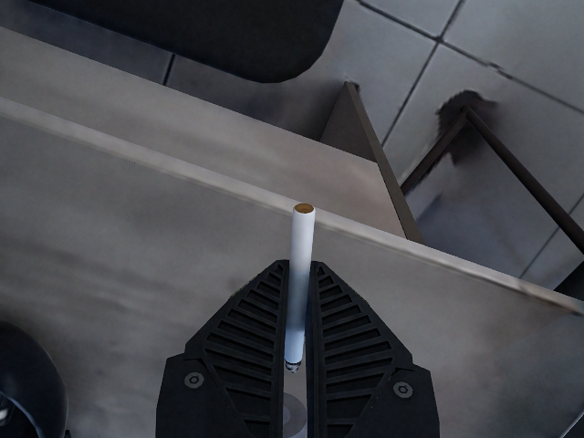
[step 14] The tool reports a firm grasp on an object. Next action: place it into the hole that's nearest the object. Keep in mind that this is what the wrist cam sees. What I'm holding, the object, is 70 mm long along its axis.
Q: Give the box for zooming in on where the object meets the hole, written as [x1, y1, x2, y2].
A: [210, 268, 380, 438]
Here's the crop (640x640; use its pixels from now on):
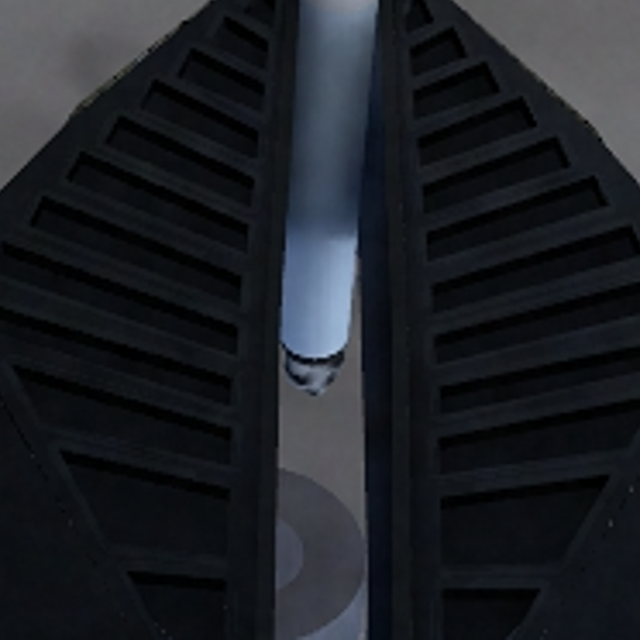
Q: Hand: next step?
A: Tilt the object's rear end 6° away from the camera, pivoting on its leading end. Shift the object 4.0 mm left. Then slide it straight in.
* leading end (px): (309, 382)
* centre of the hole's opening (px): (253, 550)
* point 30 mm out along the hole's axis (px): (273, 324)
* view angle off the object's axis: 40°
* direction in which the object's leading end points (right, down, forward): [-0.05, 0.83, 0.55]
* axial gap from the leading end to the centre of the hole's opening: 23.0 mm
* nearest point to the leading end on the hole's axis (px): (268, 380)
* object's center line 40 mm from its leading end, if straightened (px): (344, 37)
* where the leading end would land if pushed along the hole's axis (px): (292, 551)
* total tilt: 7°
